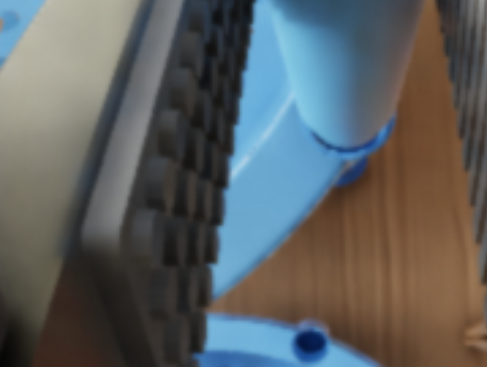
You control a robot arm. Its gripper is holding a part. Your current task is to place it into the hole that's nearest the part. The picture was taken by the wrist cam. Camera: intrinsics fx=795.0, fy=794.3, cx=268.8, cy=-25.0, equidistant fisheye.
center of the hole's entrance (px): (347, 111)
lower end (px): (347, 111)
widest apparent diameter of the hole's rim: 84 px
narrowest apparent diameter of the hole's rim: 82 px
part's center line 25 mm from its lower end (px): (347, 85)
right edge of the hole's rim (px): (389, 110)
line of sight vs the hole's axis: 5°
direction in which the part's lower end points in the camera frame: [0.09, 0.38, 0.92]
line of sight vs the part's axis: 12°
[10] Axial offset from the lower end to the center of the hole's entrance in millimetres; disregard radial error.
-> Can't tell exactly from nearly end-on: roughly 0 to 18 mm. A look from the side would help.
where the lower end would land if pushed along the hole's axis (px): (346, 113)
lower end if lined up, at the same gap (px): (347, 110)
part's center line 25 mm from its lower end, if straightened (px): (349, 100)
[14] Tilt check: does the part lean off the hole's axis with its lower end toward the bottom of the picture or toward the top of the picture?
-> down
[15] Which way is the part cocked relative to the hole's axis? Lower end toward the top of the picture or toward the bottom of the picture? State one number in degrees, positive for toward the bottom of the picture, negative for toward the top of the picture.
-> 7
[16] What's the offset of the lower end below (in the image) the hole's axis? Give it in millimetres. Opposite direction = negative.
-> 0.4
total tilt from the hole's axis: 7°
